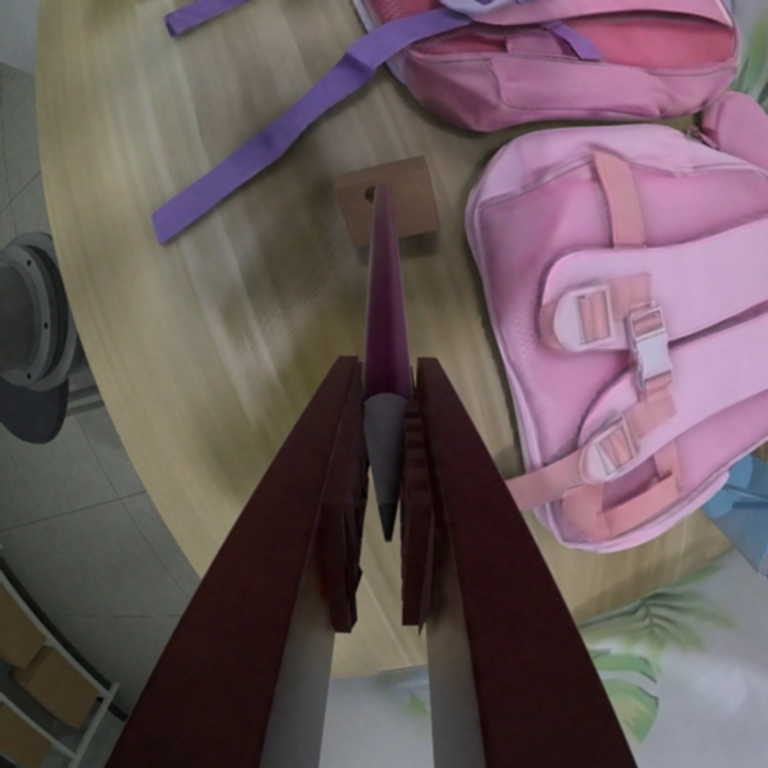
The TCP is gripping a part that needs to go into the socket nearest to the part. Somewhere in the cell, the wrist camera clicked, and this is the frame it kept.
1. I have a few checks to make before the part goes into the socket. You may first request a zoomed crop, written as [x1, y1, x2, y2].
[330, 140, 430, 240]
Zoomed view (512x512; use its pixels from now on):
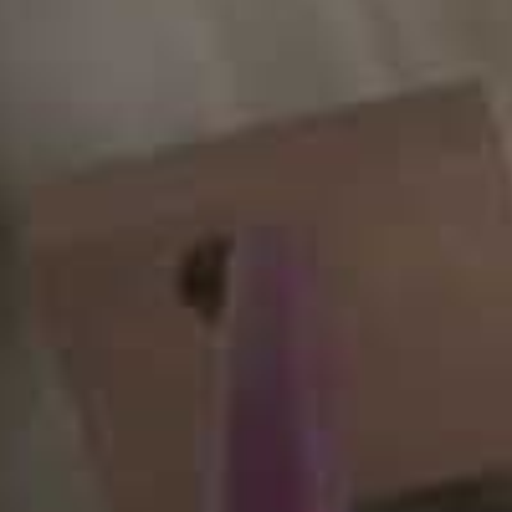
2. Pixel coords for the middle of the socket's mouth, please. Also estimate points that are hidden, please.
(226,279)
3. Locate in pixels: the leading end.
(272,258)
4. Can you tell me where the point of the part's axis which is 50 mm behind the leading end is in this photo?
(274,406)
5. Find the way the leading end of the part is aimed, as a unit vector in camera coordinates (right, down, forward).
[-0.01, -0.65, 0.76]
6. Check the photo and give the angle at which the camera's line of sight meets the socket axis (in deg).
22°
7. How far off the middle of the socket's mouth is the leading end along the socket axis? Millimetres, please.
13.7 mm
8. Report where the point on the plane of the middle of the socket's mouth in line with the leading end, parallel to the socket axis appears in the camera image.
(270,210)
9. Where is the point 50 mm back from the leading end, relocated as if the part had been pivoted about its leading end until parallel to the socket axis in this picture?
(282,504)
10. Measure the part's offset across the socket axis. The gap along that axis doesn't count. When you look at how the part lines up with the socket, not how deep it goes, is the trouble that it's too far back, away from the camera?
No
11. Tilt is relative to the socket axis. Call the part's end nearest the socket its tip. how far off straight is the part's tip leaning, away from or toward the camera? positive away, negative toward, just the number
+9°
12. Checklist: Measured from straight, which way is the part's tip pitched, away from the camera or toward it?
The tip is pitched 9° away from the camera.
